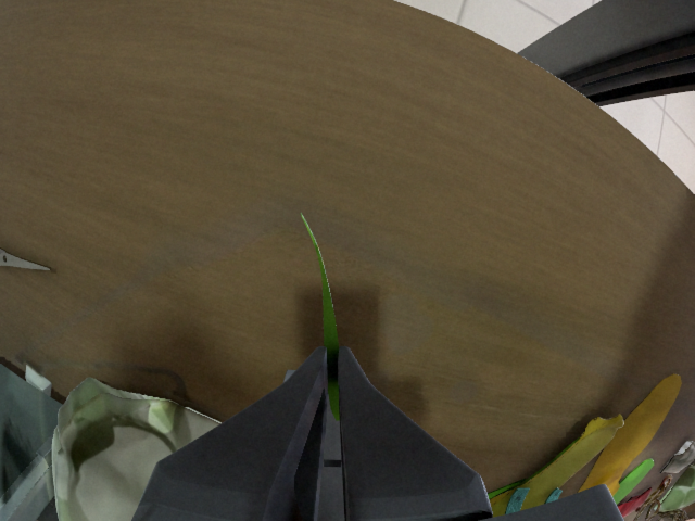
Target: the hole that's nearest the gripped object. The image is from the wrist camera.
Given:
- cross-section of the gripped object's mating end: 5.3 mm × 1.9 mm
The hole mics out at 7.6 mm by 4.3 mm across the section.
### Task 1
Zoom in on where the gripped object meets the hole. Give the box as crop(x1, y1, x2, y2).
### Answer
crop(270, 330, 410, 470)
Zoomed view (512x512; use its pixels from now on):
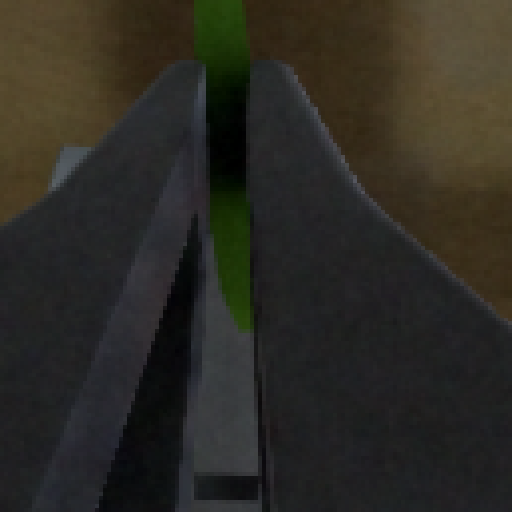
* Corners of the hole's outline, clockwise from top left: (194, 473), (259, 475), (259, 501), (192, 499)
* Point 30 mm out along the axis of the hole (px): (227, 303)
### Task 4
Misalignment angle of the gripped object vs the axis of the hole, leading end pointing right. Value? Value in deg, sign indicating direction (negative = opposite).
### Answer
6
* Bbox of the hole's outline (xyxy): [192, 473, 259, 501]
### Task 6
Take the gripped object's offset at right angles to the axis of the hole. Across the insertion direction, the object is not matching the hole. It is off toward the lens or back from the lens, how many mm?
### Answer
Back from the lens, 5 mm.
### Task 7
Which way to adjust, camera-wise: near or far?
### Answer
Near.
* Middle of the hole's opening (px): (226, 487)
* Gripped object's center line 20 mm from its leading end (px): (232, 192)
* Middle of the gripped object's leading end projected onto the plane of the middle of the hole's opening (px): (246, 456)
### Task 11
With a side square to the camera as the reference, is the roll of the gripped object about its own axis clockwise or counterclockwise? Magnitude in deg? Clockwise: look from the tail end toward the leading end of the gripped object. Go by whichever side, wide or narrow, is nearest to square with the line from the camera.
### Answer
Unclear from this view: probably between 22° clockwise and 7° counterclockwise. A closer look or another angle would help.
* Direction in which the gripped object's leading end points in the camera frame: [0.07, 0.94, 0.34]
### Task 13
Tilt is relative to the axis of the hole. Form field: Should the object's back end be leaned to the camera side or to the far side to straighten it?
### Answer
The back end should be leaned 5° to the far side.
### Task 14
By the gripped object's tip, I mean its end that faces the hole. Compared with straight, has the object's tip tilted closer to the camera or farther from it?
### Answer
Farther from the camera.
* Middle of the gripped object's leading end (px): (248, 325)
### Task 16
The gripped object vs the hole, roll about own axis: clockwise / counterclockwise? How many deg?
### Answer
Hard to tell from this view: somewhere between 9° clockwise and 20° counterclockwise. I'd look again from closer, or from another side.
